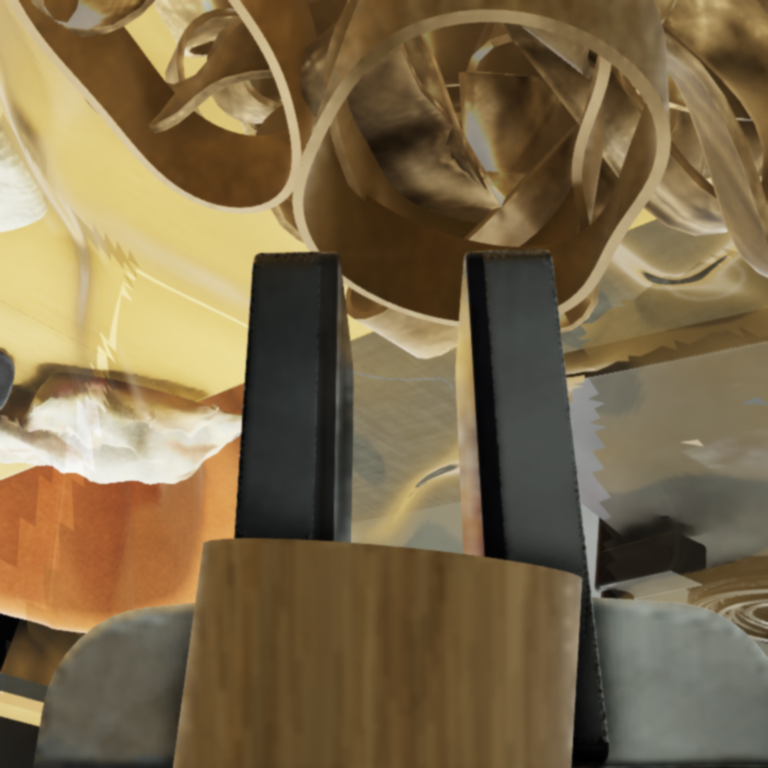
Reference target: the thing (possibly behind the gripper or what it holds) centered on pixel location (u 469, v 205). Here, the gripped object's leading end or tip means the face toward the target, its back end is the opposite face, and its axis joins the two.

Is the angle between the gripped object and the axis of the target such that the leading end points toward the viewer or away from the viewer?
Toward

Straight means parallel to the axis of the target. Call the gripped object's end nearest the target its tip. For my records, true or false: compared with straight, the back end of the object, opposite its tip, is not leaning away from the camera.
False

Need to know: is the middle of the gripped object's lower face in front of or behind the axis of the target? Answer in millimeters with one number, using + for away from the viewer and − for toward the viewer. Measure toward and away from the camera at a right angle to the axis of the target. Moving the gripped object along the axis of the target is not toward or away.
-8.3

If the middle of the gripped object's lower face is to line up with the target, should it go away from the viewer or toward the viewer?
Away

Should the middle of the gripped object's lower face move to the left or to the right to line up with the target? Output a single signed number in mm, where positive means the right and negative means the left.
-0.1

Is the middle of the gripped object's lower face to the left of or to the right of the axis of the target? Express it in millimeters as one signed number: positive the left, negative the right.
-0.1

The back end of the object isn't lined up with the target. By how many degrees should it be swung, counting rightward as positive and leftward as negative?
-8°

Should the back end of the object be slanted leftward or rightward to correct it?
It should be slanted leftward.
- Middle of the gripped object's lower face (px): (408, 573)
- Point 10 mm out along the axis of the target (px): (455, 287)
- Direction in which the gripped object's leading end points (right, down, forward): [0.03, -0.97, 0.26]
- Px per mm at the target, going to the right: 10.2
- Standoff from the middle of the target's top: 40.1 mm
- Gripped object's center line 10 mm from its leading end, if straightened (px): (383, 724)
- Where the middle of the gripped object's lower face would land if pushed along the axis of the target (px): (481, 145)
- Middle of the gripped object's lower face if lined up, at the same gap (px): (402, 604)
